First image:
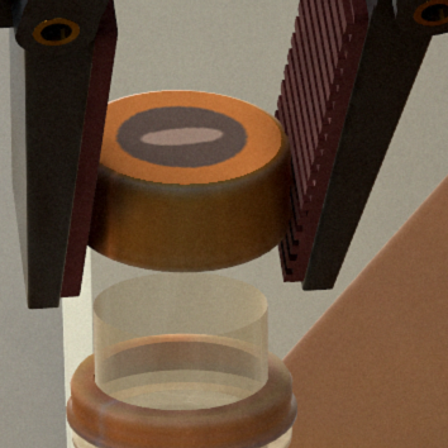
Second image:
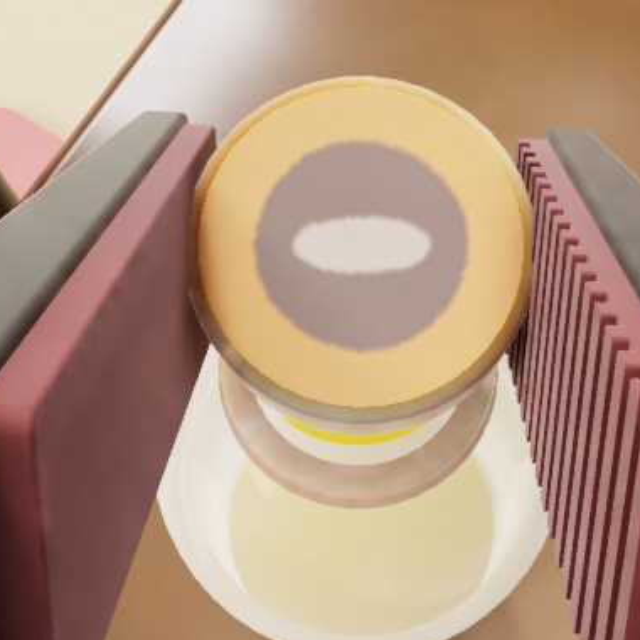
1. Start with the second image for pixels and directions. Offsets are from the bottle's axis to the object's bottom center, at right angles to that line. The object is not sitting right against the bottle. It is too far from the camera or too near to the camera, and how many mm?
Too far from the camera, by 2 mm.

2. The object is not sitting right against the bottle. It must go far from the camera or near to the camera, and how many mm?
Near to the camera, by 2 mm.

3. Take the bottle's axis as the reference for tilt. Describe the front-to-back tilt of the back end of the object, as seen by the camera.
Leaning toward the camera
